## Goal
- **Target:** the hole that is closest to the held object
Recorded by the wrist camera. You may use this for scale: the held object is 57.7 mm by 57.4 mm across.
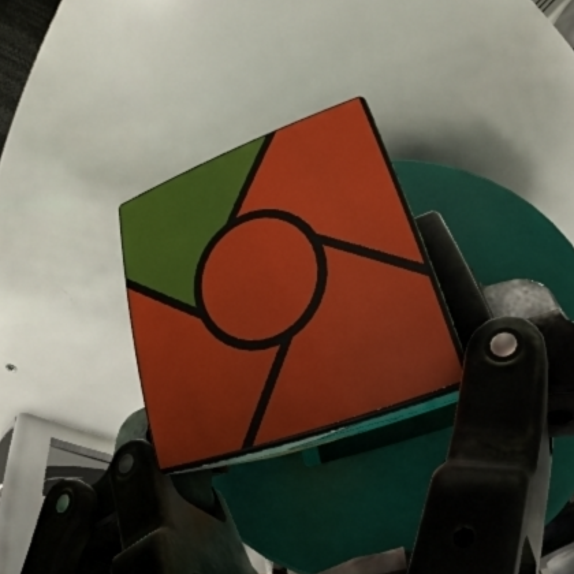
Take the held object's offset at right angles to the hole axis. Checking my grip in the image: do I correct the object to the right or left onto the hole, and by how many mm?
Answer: Right, 11.0 mm
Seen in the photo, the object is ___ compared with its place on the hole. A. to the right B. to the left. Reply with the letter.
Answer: B
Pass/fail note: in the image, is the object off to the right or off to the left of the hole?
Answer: Off to the left
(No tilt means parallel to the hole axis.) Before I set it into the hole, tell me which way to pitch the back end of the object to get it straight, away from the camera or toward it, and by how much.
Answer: Away from the camera by 10°
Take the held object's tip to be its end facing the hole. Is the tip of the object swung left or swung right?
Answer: It's swung right.
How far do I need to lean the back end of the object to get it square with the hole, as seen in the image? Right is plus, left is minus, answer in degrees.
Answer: 9°
